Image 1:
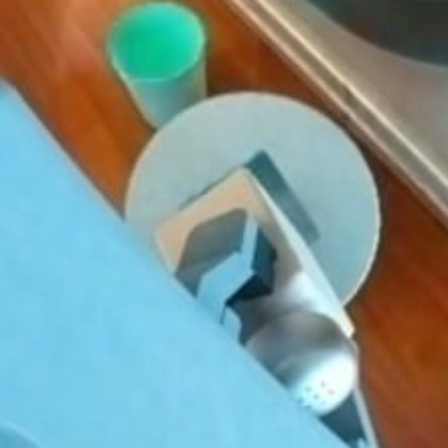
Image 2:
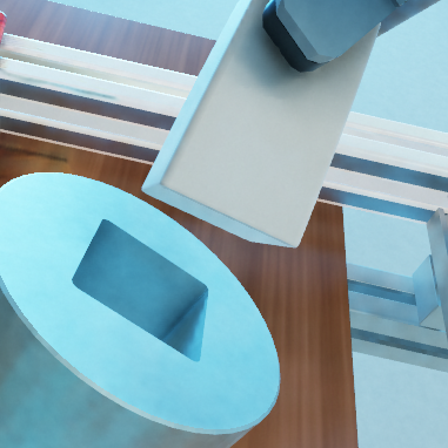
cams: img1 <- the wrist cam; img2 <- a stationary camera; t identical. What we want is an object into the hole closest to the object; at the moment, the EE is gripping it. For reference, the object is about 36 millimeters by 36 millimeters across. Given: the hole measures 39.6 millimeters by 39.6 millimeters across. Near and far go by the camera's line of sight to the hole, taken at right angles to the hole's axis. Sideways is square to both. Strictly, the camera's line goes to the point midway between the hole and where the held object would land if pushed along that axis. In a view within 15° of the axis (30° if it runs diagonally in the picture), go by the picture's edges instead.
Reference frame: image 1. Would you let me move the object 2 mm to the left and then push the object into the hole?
Not yet. That move goes the wrong way. Swing the object's back end 23.6° to the left and 18.1° toward the top of the picture, pivoting on its leading end. Roll it 2.4° clockwise, as seen from its back end. Move the object 2 mm to the right. Then push it straight in.
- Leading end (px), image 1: (229, 235)
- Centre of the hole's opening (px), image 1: (247, 221)
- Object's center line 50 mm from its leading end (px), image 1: (277, 325)
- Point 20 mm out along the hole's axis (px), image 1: (238, 230)
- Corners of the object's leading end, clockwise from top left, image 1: (151, 231), (243, 163), (302, 237), (216, 300)
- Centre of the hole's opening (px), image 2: (147, 285)
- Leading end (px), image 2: (211, 217)
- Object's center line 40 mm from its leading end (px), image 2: (278, 68)
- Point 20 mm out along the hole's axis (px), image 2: (189, 233)
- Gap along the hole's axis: 27 mm
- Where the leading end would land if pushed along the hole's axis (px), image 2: (153, 289)
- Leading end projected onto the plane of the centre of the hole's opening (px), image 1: (243, 223)
